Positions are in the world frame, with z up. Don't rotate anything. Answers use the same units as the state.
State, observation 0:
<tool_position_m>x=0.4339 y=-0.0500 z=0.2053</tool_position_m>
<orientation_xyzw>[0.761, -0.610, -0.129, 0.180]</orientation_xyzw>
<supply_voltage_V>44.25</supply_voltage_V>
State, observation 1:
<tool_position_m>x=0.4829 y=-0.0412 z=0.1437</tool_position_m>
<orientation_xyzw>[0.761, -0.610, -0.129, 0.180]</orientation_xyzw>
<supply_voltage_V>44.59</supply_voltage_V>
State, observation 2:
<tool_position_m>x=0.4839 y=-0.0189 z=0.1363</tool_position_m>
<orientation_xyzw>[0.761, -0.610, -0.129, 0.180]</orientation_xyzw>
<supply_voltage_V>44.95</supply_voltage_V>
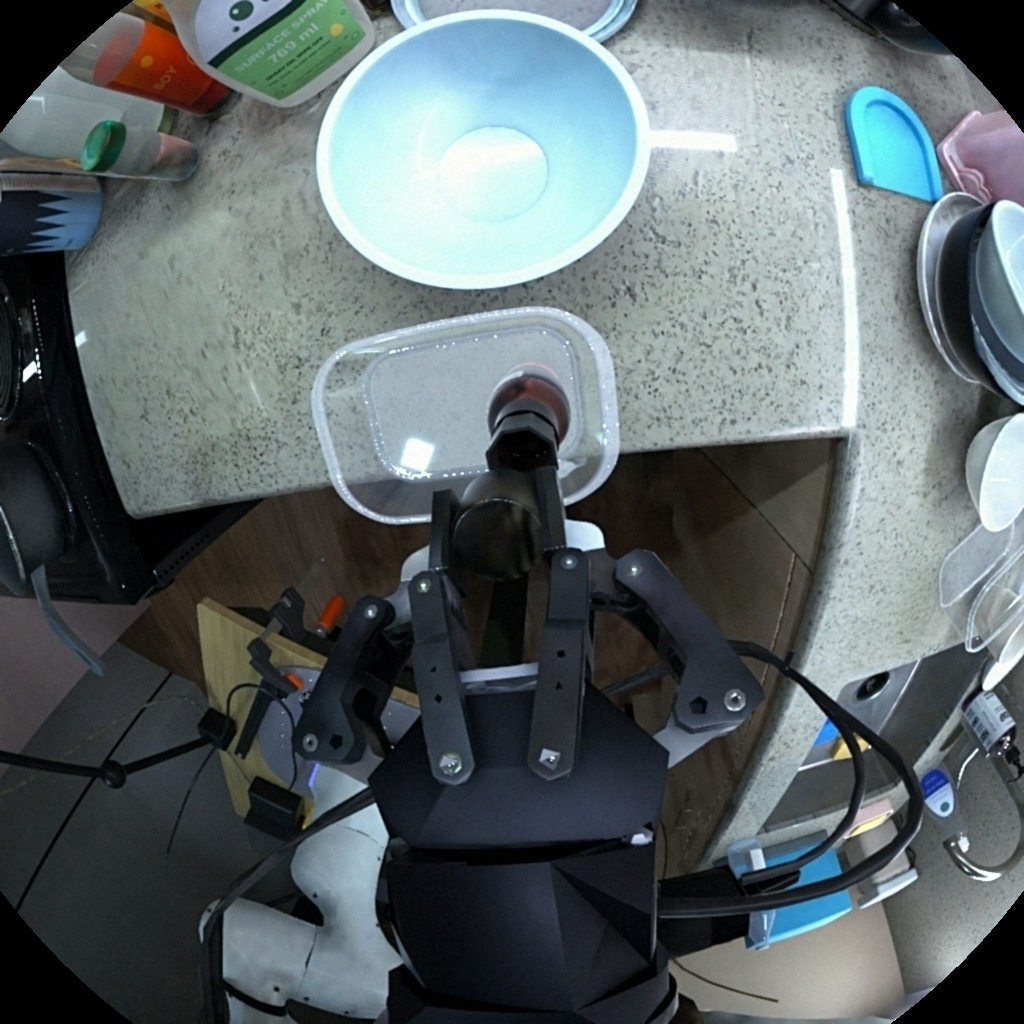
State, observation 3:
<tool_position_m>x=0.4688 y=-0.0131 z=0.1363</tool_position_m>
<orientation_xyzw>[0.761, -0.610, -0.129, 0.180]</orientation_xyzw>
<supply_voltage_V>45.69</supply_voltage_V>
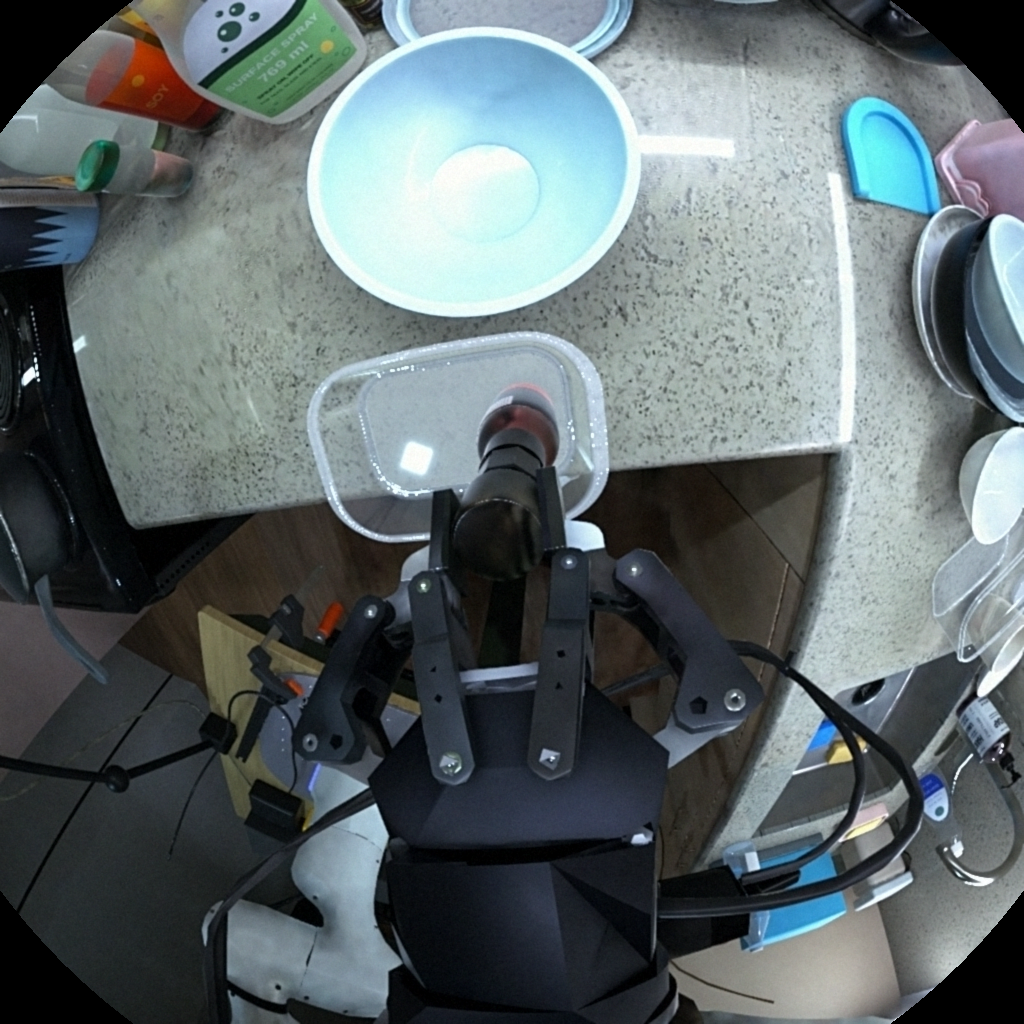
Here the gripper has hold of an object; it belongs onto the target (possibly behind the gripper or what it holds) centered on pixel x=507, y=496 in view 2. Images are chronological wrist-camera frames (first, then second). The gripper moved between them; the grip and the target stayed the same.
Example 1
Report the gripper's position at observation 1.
x=0.4829 y=-0.0412 z=0.1437
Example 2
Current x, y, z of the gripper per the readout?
x=0.4688 y=-0.0131 z=0.1363
